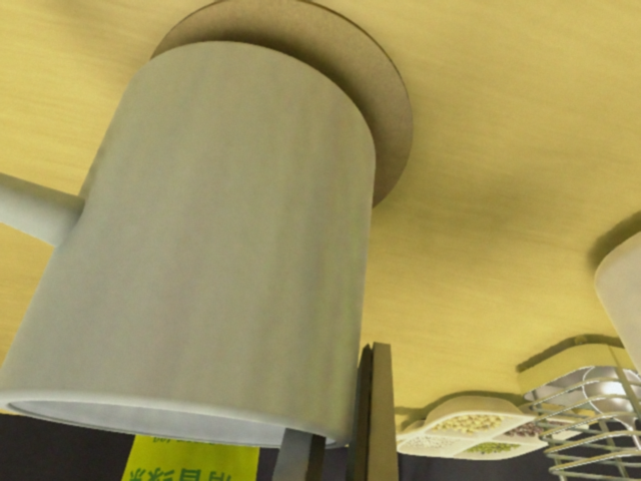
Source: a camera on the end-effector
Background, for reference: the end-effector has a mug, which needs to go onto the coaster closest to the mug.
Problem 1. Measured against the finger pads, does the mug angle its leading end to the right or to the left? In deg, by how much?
4 degrees left
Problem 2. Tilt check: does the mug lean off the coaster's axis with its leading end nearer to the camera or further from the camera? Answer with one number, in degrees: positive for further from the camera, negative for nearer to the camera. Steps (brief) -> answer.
Leading end at [252, 159]
50 mm back along its center line: [222, 282]
If it were straight, that would be at [226, 270]
The difference has a component of 14.0 px further from the camera
At about 1.95 px/mm, that's 14.0 / 1.95 = 7.2 mm
Its rear end leans asin(7.2 / 50) = 8° that way, so its leading end points nearer to the camera
Final answer: -8
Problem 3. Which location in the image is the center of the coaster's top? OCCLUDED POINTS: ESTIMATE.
[278, 147]
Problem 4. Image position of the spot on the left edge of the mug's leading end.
[124, 127]
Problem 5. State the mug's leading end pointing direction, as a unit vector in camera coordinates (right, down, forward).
[0.08, -0.84, 0.54]
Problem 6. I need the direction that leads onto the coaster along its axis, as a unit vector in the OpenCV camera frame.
[0.03, -0.76, 0.65]
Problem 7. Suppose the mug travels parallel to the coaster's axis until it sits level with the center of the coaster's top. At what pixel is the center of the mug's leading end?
[255, 144]
